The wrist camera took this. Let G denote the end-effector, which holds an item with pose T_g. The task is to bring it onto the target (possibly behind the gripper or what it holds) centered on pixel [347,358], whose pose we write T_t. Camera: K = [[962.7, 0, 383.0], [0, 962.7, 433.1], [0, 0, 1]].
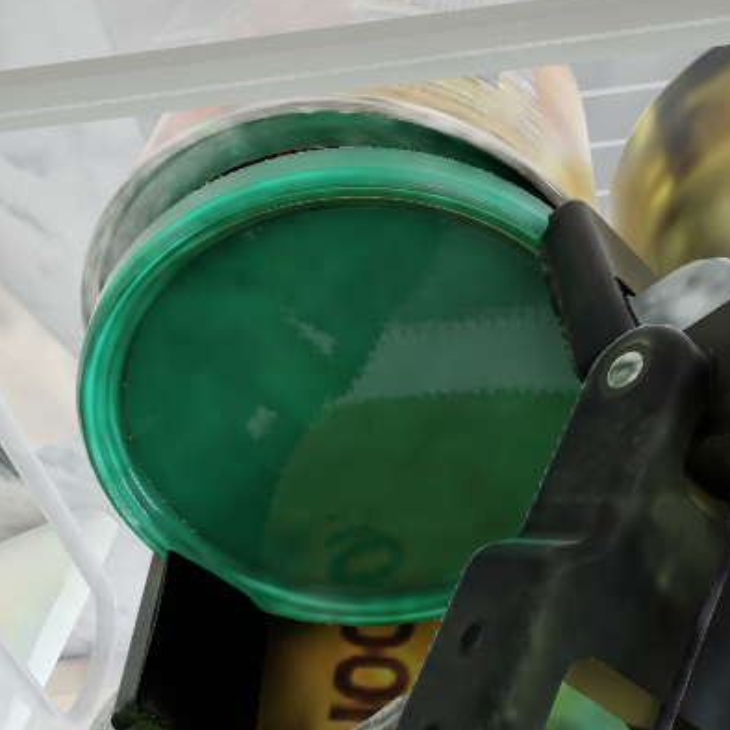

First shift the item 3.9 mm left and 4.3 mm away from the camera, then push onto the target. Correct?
No. That move goes the wrong way. Tilt the item's tail end 4° left and 7° away from the camera, pivoting on its leading end. Shift the item 3.9 mm left and 4.3 mm toward the camera. Then guide it straight on.
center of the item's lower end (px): (364, 412)
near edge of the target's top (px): (383, 104)
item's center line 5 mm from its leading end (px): (363, 432)
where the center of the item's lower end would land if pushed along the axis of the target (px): (368, 381)
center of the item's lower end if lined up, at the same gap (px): (342, 388)
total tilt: 8°
